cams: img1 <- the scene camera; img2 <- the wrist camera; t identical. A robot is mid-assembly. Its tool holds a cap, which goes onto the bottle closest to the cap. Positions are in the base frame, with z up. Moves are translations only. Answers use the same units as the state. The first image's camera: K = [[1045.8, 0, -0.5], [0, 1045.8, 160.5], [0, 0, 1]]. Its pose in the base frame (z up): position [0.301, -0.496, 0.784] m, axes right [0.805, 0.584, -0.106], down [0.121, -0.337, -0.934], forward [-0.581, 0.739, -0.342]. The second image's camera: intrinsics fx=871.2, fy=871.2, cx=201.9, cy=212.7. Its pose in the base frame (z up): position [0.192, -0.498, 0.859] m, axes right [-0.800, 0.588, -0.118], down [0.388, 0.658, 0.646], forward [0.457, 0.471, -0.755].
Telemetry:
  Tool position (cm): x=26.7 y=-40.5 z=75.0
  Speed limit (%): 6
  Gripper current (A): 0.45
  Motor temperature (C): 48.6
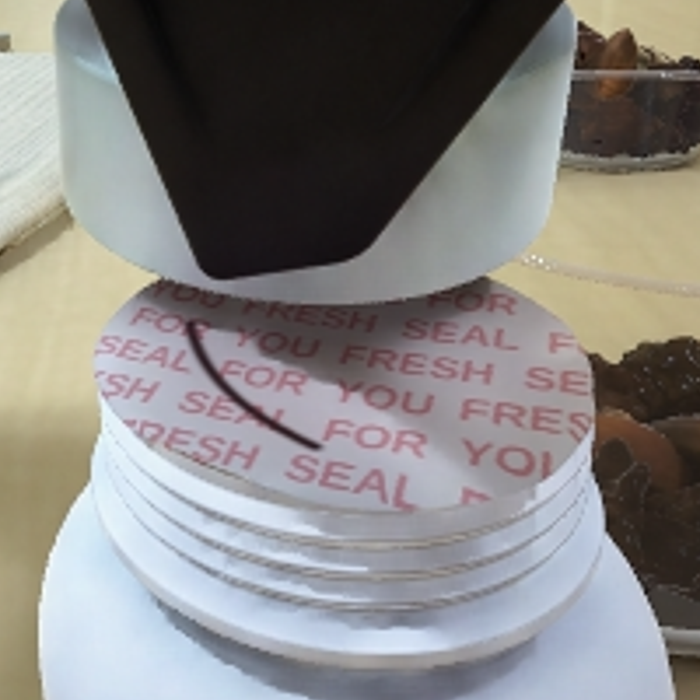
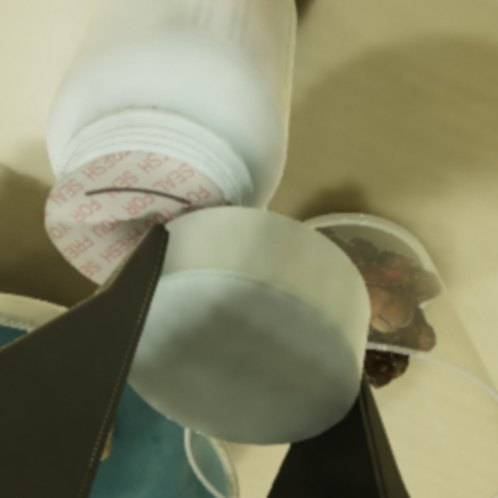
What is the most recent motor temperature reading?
48.6 C
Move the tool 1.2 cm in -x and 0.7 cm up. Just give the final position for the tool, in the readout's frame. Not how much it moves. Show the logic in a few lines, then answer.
Now at x=26.7 y=-40.5 z=75.0
Move by x=-1.2 y=0.0 z=0.7
x: 26.7 - 1.2 = 25.5
y: -40.5 + 0.0 = -40.5
z: 75.0 + 0.7 = 75.7
Answer: x=25.5 y=-40.5 z=75.7
